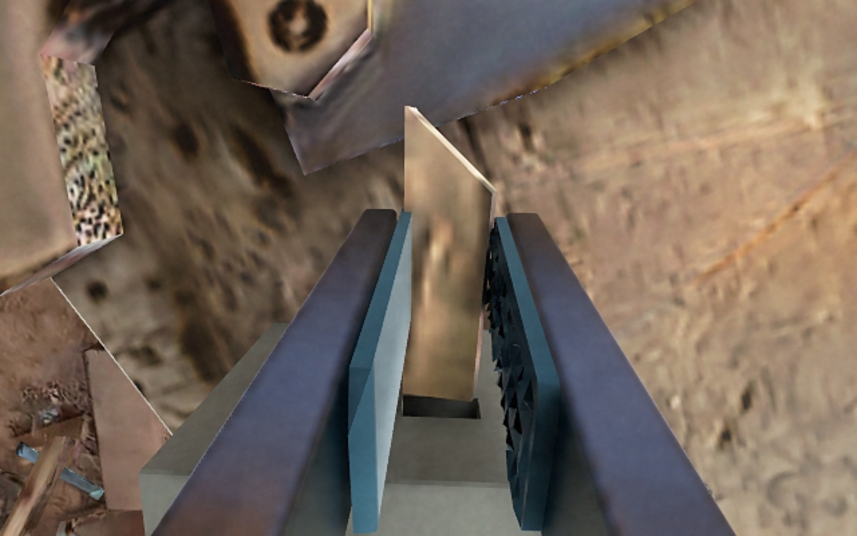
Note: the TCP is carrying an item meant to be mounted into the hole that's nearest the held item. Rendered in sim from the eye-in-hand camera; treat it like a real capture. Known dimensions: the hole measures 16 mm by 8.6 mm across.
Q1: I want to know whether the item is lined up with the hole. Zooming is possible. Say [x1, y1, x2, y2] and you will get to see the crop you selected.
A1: [200, 130, 560, 490]
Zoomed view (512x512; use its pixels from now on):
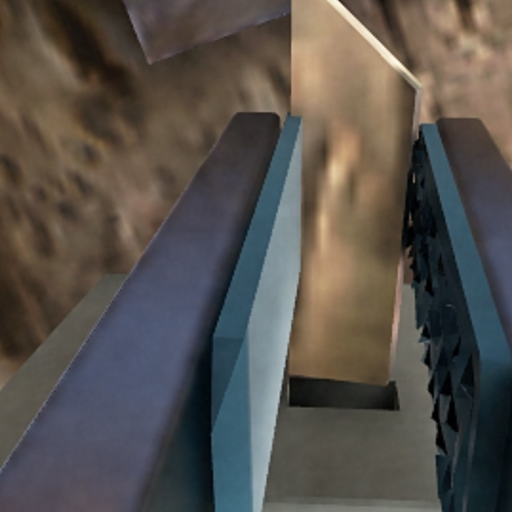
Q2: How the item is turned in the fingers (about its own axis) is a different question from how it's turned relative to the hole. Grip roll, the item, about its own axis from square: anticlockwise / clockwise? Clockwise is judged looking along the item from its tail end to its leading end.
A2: Clockwise
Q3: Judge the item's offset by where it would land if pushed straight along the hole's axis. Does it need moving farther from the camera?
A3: Yes.
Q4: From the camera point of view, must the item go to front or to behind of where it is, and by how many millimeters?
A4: To behind, 3.5 mm
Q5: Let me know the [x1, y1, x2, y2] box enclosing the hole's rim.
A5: [285, 377, 400, 410]
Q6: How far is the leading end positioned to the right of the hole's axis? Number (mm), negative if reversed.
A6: -0.2
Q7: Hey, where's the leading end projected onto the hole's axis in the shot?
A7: (344, 358)
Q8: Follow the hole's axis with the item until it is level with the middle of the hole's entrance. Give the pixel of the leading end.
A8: (340, 405)
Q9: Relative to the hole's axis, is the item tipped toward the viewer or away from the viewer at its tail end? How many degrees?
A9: 0 degrees
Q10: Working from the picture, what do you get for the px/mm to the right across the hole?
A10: 6.9
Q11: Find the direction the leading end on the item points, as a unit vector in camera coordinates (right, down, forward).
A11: [-0.04, 0.97, 0.24]
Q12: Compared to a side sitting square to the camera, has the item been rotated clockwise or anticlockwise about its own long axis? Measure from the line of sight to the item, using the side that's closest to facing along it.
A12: Clockwise
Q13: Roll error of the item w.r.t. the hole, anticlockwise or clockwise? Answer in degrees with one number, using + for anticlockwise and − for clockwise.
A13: -13
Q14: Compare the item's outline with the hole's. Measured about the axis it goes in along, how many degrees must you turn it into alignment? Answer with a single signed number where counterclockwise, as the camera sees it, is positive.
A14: +13 degrees
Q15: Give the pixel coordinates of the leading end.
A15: (342, 369)
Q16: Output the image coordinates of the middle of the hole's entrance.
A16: (342, 393)
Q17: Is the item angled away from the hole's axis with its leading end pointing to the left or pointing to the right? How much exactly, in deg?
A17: 0 degrees
